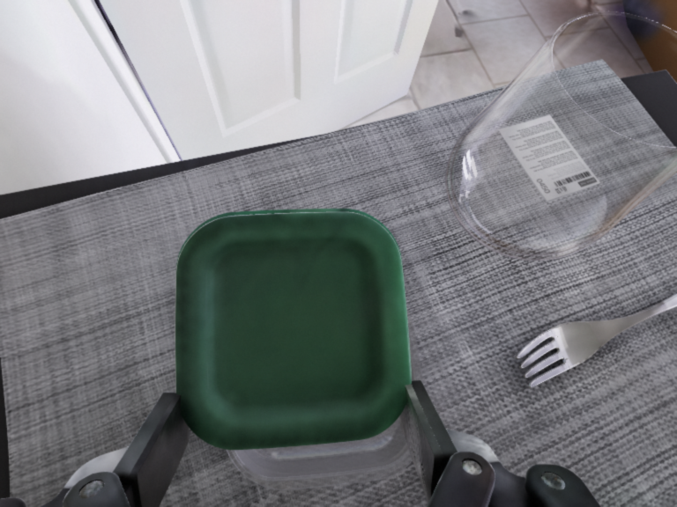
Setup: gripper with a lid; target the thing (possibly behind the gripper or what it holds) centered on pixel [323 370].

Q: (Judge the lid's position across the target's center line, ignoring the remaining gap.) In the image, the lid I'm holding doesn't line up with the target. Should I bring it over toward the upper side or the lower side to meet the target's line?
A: lower
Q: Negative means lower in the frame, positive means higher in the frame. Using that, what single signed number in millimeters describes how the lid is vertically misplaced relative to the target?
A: +17.4 mm
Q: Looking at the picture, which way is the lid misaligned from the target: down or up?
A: Up
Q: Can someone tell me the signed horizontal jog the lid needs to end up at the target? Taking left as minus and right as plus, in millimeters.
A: +12.7 mm
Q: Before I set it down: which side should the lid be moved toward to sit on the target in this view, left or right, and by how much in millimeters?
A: Right, 12.7 millimeters
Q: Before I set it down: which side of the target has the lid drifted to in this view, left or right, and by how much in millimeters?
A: Left, 12.7 millimeters
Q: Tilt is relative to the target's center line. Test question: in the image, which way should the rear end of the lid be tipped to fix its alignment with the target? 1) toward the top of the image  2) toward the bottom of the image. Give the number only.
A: 1
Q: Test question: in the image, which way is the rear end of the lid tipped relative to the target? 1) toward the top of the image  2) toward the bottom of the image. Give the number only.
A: 2
